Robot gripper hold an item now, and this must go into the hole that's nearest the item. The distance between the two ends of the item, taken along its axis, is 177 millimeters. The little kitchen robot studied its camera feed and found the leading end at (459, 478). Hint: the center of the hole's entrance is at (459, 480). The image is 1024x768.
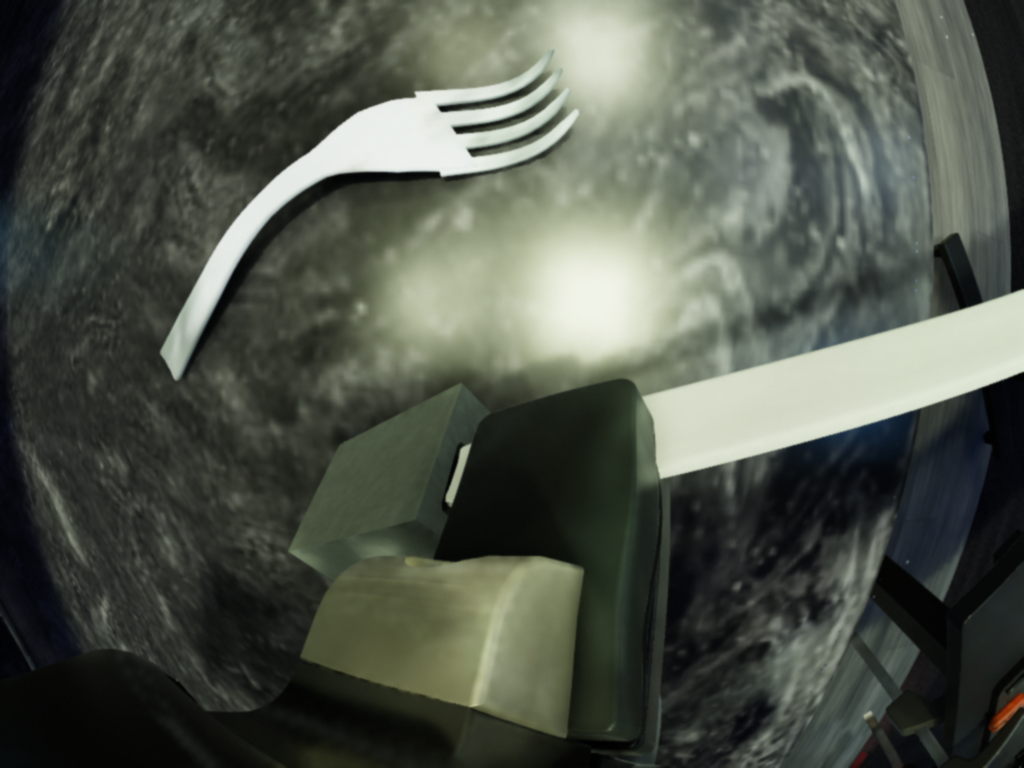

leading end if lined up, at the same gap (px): (484, 471)
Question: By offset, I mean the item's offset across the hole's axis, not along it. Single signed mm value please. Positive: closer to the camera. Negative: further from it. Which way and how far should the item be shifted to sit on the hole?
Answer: -6.2
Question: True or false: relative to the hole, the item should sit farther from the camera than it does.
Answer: True
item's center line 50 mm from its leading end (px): (836, 392)
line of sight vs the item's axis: 53°
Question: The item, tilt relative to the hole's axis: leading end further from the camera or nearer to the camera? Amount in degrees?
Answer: nearer, 3°
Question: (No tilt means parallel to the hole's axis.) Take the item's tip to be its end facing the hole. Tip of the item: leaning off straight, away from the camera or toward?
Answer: Toward
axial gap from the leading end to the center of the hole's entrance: 5.4 mm
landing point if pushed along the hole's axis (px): (433, 487)
